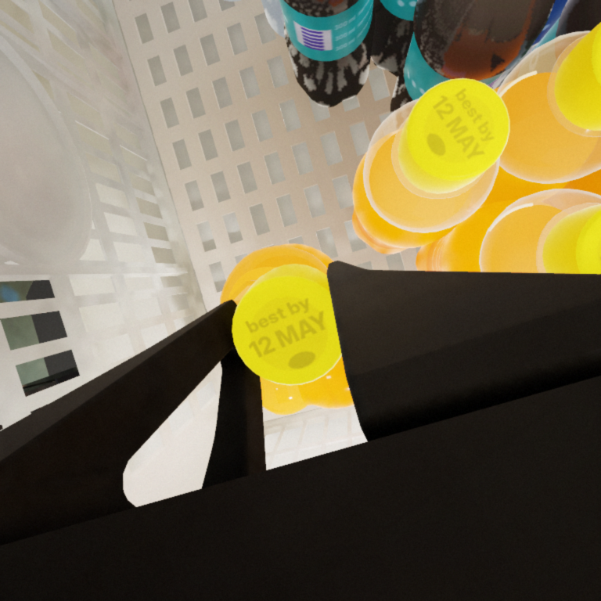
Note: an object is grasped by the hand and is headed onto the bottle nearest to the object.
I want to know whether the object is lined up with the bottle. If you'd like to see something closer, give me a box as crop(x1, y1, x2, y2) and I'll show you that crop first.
crop(180, 180, 460, 460)
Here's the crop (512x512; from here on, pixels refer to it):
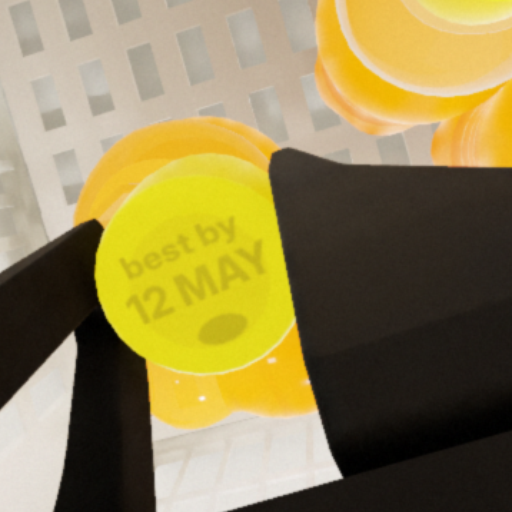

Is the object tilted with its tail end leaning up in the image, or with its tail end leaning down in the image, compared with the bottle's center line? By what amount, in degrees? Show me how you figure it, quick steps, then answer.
Leading end at (211, 241)
10 mm back along its center line: (204, 261)
If it were straight, that would be at (201, 249)
The difference has a component of 11.9 px down in the image
At about 7.05 px/mm, that's 11.9 / 7.05 = 1.7 mm
Its tail end leans asin(1.7 / 10) = 10° that way, so its leading end points up in the image
Final answer: Down, 10°

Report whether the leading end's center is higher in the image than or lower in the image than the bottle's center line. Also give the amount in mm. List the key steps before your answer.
Leading end at (211, 241), bottle at (145, 248)
Gap along the axis ≈ 9.0 mm
Pushed straight on, it lands at (218, 235)
Its miss has a component of 13.8 px up in the image
Scale that way ≈ 5.87 px/mm
Offset = 13.8 / 5.87 = 2.4 mm
Final answer: Higher, 2.4 mm

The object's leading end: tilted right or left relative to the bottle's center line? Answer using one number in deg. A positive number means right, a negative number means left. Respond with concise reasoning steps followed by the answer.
Leading end at (211, 241)
10 mm back along its center line: (204, 261)
If it were straight, that would be at (201, 249)
The difference has a component of 3.2 px right
At about 7.03 px/mm, that's 3.2 / 7.03 = 0.5 mm
Its tail end leans asin(0.5 / 10) = 3° that way, so its leading end points left
Final answer: -3
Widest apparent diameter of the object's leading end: 178 px
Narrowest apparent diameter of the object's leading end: 169 px
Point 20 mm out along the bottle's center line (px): (112, 265)
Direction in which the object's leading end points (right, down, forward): [0.08, -0.25, 0.97]
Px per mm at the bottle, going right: 5.7
